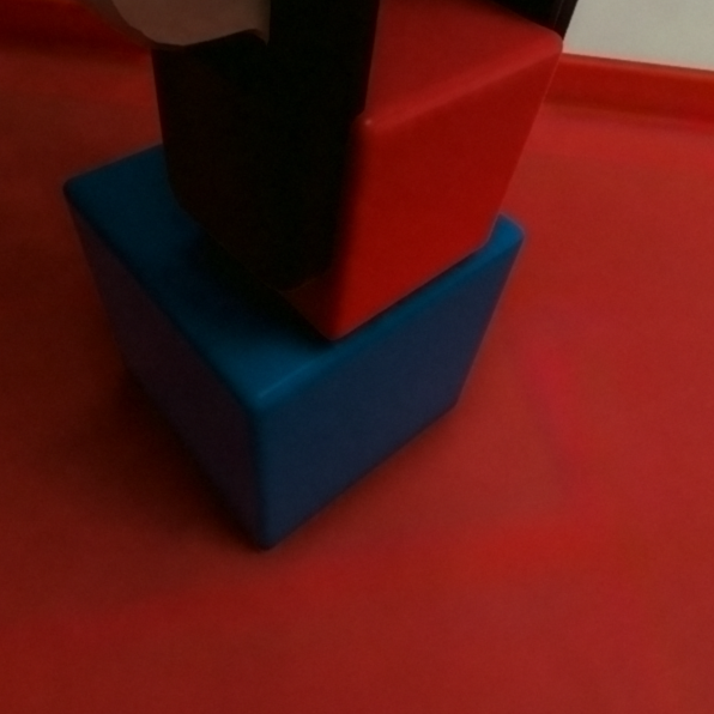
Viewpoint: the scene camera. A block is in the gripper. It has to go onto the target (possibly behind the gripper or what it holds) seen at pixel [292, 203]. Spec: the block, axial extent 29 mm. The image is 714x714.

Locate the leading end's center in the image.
[340, 228]
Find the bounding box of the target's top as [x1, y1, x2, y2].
[55, 77, 532, 408]
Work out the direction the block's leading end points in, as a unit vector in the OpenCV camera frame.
[-0.09, 0.63, 0.77]
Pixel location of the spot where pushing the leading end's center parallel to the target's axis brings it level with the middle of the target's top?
[338, 242]
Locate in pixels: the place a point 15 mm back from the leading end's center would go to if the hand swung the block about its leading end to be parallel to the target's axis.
[349, 133]
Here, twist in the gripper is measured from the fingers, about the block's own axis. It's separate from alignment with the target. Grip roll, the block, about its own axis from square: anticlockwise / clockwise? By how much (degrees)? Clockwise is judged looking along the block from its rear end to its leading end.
Clockwise, 1 degree
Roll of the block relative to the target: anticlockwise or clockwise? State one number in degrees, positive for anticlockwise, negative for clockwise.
+1
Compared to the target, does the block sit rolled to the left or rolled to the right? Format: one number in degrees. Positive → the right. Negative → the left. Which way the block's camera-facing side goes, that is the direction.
+1
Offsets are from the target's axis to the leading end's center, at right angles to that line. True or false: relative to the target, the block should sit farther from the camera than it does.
True
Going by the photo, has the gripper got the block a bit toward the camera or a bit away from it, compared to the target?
A bit toward the camera, 7.8 mm.
